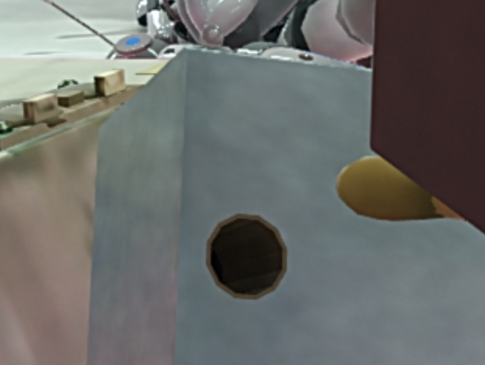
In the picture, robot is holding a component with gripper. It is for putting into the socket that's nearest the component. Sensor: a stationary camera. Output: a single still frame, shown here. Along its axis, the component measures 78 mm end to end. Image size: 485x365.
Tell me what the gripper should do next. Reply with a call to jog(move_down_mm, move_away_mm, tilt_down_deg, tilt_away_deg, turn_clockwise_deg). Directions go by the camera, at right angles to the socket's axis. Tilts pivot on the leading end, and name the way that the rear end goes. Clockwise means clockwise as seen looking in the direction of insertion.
jog(3.3, 3.8, -14, 2, 0)
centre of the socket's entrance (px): (246, 256)
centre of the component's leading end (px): (348, 183)
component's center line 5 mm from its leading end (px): (382, 188)
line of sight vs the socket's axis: 22 deg
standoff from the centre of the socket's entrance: 34 mm
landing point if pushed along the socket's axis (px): (205, 238)
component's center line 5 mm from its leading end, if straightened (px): (379, 171)
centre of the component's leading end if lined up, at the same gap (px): (404, 208)
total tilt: 14 deg
